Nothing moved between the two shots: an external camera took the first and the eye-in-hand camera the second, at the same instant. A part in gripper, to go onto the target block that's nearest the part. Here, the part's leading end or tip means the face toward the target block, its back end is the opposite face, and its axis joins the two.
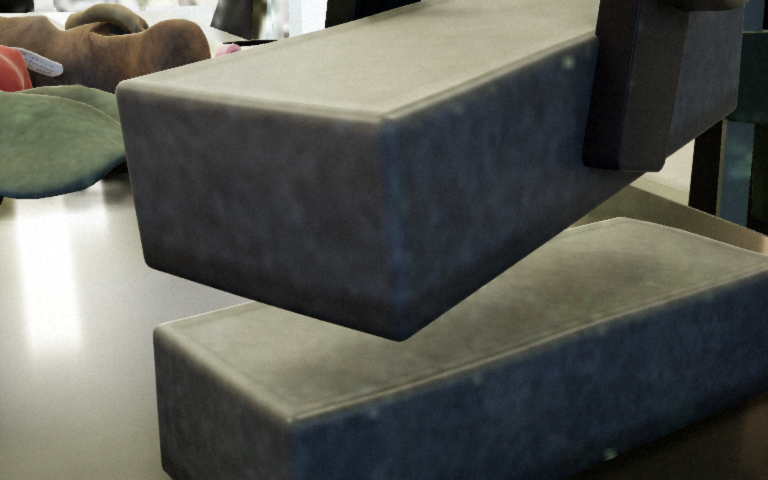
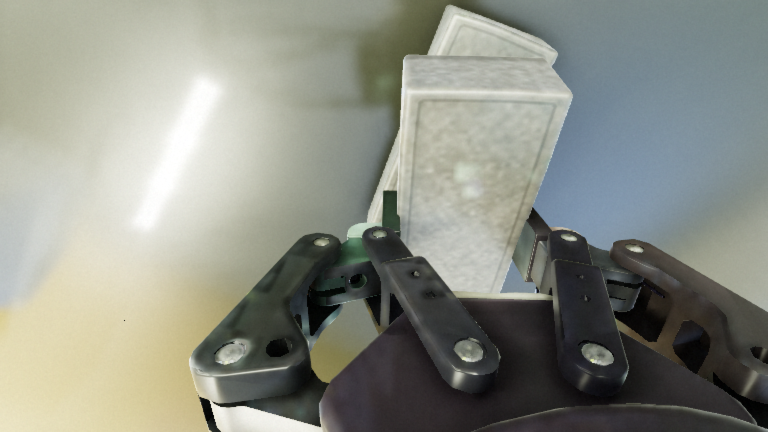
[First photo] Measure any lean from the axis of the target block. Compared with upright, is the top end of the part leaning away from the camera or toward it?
toward
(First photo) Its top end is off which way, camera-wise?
Toward the camera.
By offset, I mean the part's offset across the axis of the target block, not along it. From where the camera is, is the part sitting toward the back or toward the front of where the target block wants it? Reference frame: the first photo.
front
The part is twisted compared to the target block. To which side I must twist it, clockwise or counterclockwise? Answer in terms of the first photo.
Clockwise
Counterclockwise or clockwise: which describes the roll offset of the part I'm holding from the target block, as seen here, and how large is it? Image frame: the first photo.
Counterclockwise, 17°.
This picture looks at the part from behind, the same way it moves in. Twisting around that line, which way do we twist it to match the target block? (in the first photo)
Clockwise.
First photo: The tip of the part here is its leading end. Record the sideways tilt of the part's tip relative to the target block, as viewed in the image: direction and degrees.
Right, 2°
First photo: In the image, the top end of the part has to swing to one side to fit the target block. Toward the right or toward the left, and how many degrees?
Toward the right, 2°
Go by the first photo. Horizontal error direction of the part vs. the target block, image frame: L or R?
L
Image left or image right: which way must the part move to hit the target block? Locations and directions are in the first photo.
Image right
